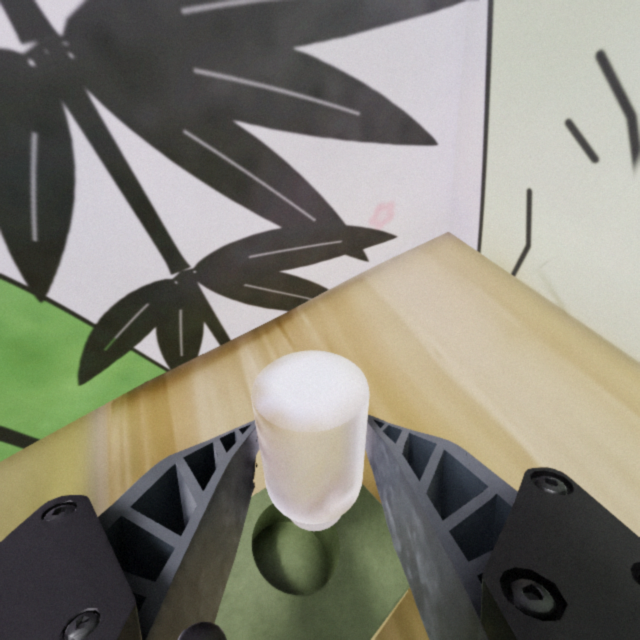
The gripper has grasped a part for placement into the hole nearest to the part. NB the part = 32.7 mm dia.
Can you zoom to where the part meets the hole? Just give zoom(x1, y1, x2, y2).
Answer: zoom(140, 270, 510, 640)
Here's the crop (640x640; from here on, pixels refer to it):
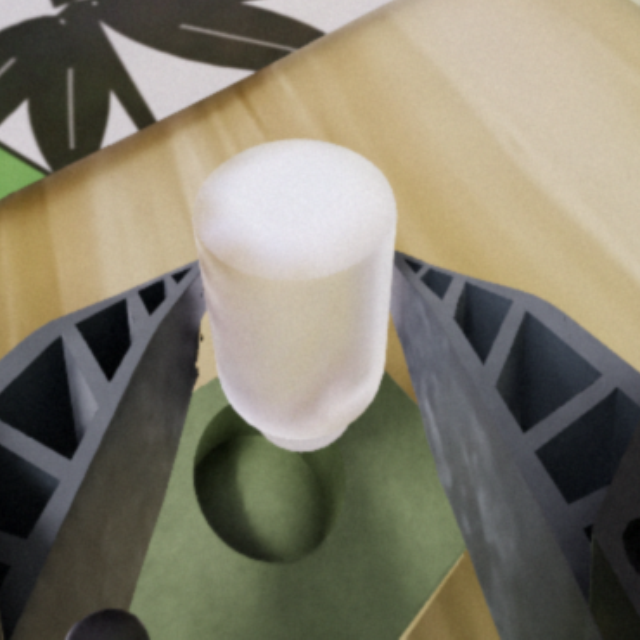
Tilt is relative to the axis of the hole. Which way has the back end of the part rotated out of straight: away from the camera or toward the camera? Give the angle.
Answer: Toward the camera, 7°
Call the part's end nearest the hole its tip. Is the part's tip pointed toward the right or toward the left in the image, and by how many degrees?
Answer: Toward the right, 13°
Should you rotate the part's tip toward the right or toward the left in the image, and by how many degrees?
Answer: Toward the left, 13°
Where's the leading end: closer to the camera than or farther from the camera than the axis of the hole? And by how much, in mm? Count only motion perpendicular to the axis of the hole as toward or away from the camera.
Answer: Closer, 1 mm
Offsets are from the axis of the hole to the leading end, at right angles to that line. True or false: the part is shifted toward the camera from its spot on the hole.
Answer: True
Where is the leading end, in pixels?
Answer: [303, 396]
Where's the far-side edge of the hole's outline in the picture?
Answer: [298, 401]
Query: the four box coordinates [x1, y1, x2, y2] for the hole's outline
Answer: [193, 394, 346, 562]
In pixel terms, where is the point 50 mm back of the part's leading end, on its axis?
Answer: [295, 223]
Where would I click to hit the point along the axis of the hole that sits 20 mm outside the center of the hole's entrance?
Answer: [290, 421]
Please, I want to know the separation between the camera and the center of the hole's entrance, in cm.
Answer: 16.6 cm
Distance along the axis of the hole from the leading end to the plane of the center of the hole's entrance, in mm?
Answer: 32 mm
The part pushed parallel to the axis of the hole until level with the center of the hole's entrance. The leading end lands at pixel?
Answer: [271, 475]
